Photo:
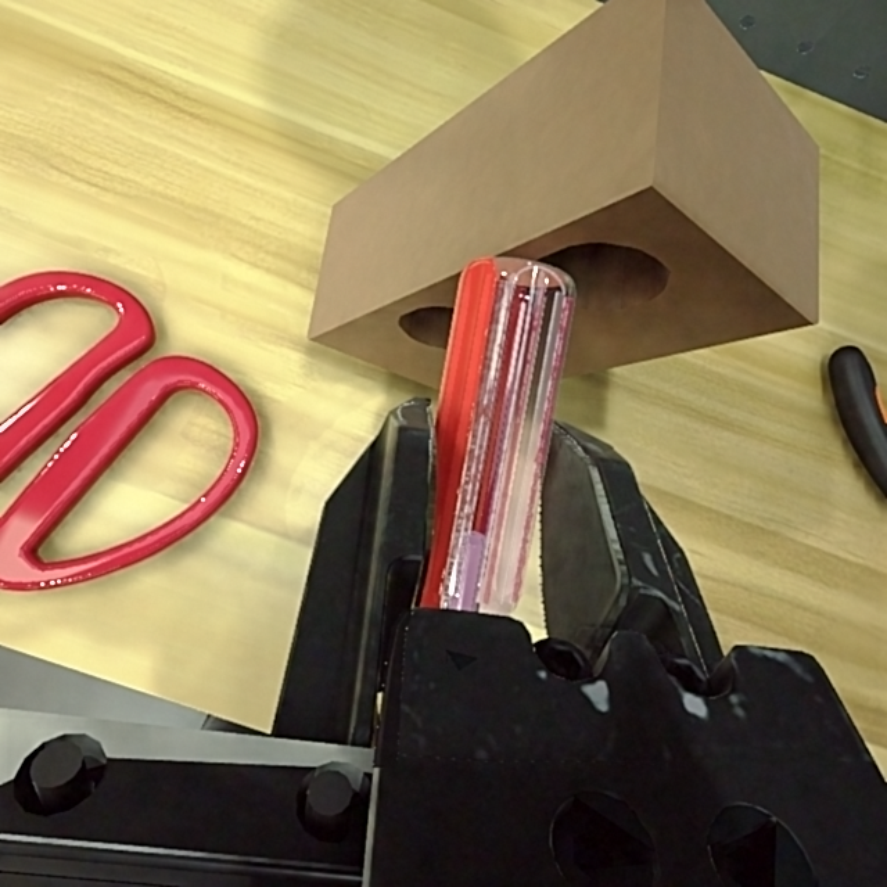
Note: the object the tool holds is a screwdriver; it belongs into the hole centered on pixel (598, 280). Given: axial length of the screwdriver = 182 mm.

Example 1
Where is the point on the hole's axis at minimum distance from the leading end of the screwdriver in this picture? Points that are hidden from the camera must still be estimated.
(597, 291)
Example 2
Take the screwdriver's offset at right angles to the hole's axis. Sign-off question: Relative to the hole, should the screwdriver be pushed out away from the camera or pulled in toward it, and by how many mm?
Out away from the camera, 6.6 mm
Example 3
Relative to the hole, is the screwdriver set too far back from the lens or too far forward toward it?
Too far forward toward the lens, 6.6 mm.
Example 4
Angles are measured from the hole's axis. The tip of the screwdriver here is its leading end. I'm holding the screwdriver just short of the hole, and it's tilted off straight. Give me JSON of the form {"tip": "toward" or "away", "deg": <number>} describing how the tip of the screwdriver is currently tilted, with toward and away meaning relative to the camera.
{"tip": "toward", "deg": 14}
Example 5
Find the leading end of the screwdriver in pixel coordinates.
(521, 269)
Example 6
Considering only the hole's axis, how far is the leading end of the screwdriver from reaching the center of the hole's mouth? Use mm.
2.4 mm
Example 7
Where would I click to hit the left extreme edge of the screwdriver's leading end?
(466, 262)
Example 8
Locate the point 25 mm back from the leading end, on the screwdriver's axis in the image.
(498, 400)
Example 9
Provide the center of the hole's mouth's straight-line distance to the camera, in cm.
13.4 cm
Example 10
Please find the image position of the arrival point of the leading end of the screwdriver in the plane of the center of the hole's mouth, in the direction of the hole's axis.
(522, 258)
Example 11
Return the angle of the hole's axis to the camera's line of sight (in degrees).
62 degrees
